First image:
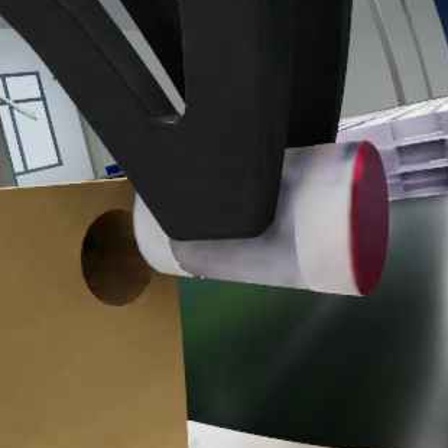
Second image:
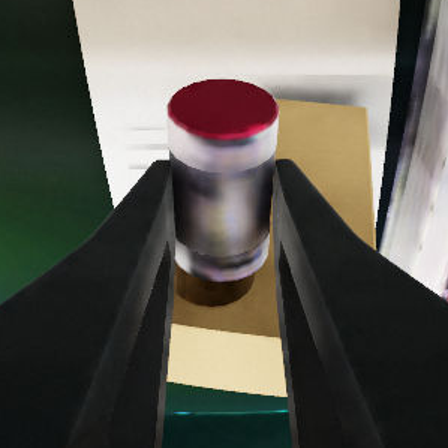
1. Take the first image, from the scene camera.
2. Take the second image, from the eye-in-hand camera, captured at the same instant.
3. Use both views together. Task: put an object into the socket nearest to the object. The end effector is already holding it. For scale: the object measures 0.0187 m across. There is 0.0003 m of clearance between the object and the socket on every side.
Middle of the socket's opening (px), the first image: (120, 257)
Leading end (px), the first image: (170, 216)
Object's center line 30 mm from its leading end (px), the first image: (347, 218)
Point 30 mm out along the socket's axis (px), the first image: (248, 256)
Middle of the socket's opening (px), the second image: (210, 272)
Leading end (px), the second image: (220, 249)
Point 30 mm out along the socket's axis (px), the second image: (214, 176)
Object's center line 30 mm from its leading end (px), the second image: (222, 123)
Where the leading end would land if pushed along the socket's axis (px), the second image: (217, 299)
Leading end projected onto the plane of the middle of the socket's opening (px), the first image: (105, 222)
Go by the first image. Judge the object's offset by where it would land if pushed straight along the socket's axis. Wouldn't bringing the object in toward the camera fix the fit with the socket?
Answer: No
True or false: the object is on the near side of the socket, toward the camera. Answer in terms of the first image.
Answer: True
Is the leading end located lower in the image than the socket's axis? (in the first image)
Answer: No
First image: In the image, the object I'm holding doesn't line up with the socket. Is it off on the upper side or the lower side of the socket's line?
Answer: upper
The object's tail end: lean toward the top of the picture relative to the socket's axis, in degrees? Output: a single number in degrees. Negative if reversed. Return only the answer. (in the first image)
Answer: -5
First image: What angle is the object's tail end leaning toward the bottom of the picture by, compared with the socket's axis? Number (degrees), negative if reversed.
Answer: 5
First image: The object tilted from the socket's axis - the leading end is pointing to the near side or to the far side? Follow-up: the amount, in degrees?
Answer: Near side, 2 degrees
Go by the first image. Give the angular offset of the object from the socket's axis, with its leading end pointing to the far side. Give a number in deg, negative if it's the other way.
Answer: -2
